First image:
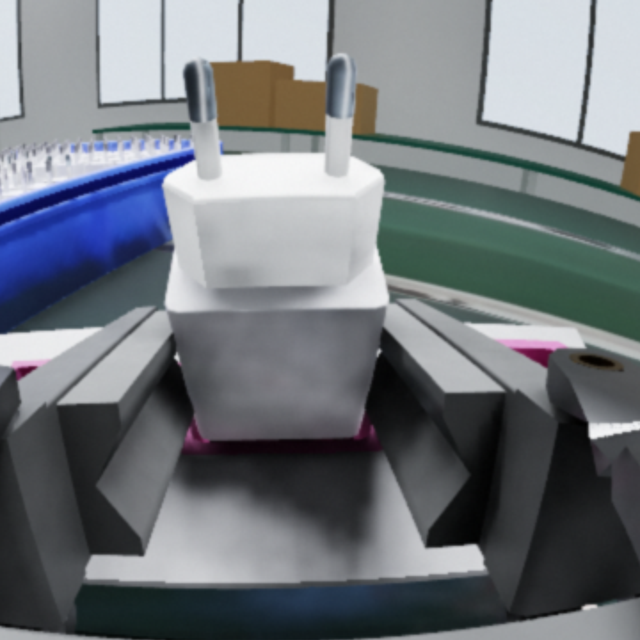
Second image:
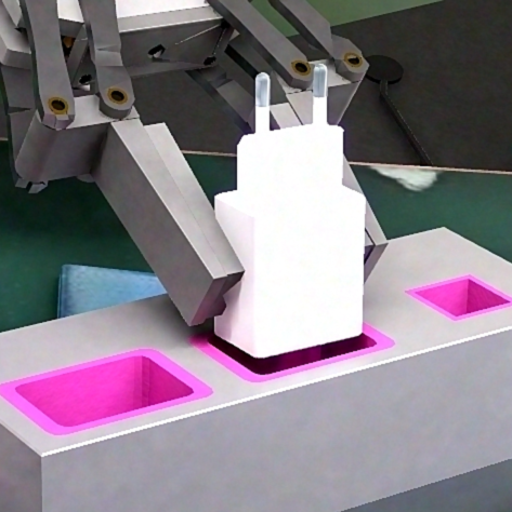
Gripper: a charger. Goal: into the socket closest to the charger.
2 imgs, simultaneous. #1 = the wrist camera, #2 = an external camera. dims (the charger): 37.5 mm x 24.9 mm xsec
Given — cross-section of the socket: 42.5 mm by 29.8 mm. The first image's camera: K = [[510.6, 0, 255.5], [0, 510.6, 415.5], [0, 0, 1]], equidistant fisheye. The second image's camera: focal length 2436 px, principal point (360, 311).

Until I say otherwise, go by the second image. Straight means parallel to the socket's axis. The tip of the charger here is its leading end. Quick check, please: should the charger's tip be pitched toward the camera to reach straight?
No

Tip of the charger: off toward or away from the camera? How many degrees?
Toward, 3°

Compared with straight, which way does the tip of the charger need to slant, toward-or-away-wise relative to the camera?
Away from the camera

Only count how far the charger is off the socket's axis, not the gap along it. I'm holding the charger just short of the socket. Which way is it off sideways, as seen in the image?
Left.

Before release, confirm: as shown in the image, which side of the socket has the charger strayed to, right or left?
Left

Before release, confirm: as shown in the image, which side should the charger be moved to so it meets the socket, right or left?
Right

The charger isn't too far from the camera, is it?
Yes, it is.

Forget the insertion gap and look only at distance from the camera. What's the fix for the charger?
Move it toward the camera.

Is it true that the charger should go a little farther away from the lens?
No
